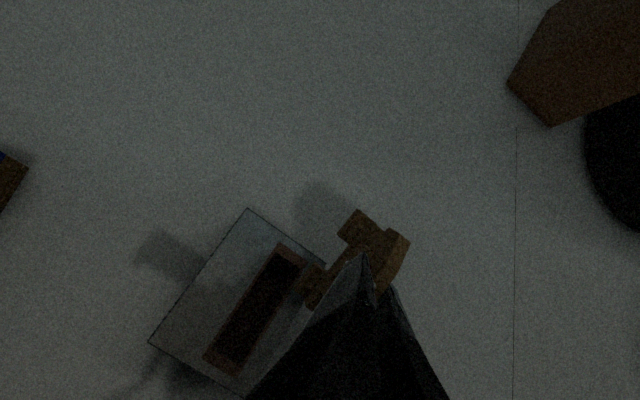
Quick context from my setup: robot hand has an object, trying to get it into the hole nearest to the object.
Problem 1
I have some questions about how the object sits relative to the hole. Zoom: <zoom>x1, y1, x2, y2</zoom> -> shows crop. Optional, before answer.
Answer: <zoom>110, 20, 490, 400</zoom>
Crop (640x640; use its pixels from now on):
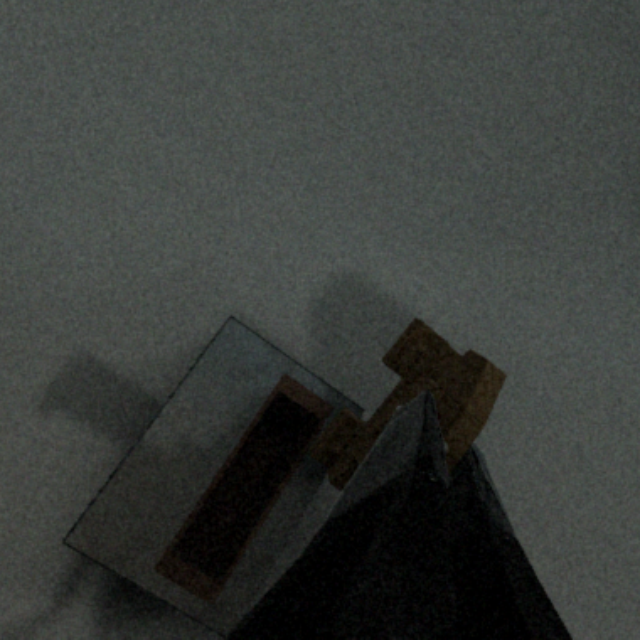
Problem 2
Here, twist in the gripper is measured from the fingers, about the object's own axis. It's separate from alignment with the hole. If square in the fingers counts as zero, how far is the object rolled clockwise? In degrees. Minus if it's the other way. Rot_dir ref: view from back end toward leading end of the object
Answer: 1
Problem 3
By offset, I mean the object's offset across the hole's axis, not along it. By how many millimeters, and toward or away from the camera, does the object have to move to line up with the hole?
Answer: 26.9 mm toward the camera.
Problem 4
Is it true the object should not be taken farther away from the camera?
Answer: Yes
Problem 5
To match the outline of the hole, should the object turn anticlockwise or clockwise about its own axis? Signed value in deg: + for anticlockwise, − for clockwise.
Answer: 1
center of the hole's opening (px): [250, 482]
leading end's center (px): [377, 393]
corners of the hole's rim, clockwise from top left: [279, 390], [321, 419], [219, 583], [170, 553]
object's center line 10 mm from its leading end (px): [387, 407]
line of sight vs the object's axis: 26°
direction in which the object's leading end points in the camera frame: [-0.22, -0.19, 0.96]
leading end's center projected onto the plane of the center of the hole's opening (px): [354, 396]
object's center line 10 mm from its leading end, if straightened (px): [391, 392]
